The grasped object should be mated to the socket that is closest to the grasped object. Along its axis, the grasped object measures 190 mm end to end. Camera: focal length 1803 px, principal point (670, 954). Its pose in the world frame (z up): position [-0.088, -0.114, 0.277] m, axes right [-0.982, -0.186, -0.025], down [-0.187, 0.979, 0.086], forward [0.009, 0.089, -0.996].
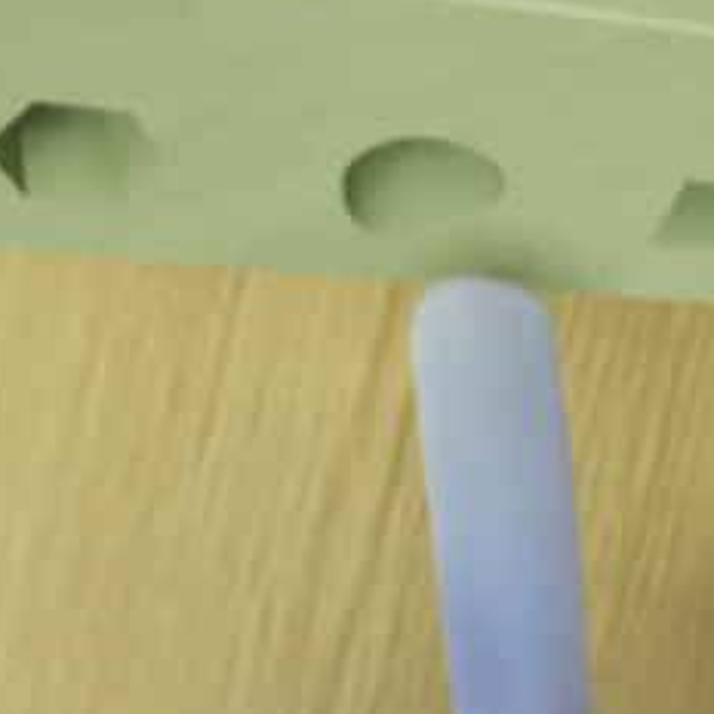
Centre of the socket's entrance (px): (420, 189)
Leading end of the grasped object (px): (473, 299)
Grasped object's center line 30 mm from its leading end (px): (512, 580)
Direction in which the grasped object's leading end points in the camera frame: [-0.14, -0.97, 0.18]
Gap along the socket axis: 16 mm
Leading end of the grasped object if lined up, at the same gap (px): (440, 333)
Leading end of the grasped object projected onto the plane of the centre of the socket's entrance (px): (452, 151)
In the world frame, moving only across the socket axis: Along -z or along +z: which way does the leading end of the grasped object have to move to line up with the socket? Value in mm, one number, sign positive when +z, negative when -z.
-5
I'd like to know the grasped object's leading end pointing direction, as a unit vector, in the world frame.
[0.32, -0.91, -0.26]
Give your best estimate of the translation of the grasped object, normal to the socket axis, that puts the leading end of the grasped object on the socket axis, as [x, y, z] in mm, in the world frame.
[3.6, 2.7, -5.1]
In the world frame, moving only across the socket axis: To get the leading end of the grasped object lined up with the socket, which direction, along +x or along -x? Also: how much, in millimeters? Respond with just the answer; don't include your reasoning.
+x, 4 mm
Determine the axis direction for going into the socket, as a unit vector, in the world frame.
[0.33, -0.91, -0.25]
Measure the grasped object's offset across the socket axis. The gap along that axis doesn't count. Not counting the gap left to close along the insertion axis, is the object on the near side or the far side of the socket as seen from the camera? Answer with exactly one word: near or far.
near
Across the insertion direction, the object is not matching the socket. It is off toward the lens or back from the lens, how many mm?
Toward the lens, 6 mm.
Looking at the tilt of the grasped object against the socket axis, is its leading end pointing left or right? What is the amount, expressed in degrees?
Right, 0.5°
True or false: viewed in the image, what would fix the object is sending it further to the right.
False
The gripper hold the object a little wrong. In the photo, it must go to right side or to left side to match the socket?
Left side
